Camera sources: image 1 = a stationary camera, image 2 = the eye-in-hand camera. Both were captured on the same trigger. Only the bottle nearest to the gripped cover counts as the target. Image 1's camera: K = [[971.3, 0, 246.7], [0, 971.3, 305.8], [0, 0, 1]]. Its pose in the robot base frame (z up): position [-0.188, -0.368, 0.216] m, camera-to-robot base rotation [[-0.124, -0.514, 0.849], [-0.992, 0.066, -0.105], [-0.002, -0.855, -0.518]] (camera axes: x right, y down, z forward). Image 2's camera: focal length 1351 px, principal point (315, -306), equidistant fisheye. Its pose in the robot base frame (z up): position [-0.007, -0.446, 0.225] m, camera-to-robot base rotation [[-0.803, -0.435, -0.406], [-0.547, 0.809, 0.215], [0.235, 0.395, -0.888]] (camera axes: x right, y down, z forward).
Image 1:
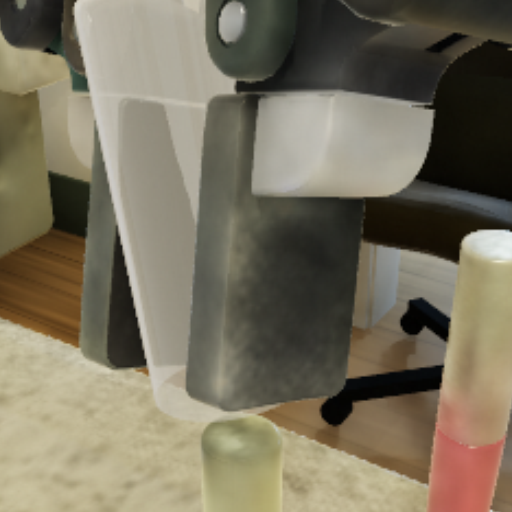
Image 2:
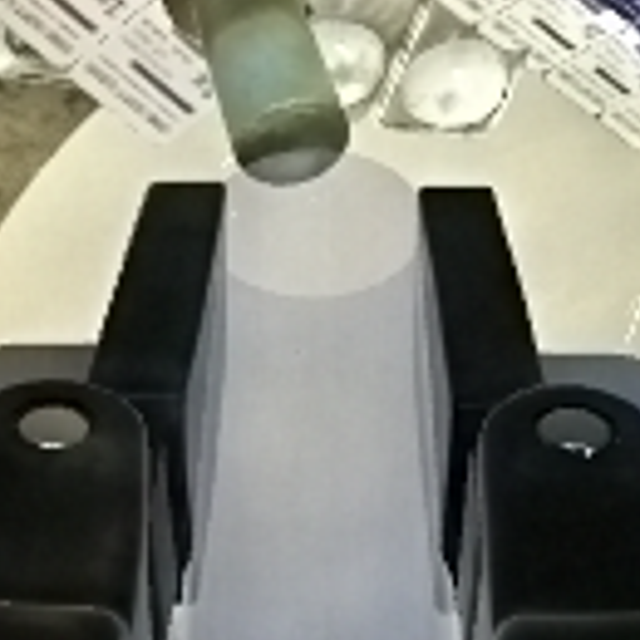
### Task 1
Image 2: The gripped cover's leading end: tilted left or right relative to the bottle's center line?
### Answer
right
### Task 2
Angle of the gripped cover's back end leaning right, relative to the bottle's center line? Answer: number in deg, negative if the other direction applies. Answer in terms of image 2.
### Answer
-13.0
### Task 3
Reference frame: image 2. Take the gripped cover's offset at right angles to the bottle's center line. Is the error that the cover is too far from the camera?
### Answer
Yes
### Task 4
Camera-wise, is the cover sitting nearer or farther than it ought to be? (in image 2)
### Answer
farther
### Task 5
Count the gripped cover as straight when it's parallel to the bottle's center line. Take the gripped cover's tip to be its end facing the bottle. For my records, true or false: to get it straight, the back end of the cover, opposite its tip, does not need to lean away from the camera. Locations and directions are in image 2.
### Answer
False
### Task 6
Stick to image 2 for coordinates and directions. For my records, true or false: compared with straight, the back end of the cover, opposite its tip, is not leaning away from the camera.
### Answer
True
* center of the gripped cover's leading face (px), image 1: (229, 385)
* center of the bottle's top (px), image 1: (241, 434)
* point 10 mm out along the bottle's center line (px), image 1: (241, 378)
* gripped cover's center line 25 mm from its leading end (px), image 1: (199, 214)
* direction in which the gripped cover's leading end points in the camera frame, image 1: [0.15, 0.92, 0.35]
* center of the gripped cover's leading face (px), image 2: (314, 227)
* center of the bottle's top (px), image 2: (295, 148)
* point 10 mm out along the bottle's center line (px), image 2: (318, 217)
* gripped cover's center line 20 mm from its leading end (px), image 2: (315, 391)
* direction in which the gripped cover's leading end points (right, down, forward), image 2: [0.00, -0.40, 0.91]
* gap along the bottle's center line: 9.5 mm
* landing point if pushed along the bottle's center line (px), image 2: (292, 161)
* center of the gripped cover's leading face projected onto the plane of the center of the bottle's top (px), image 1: (230, 439)
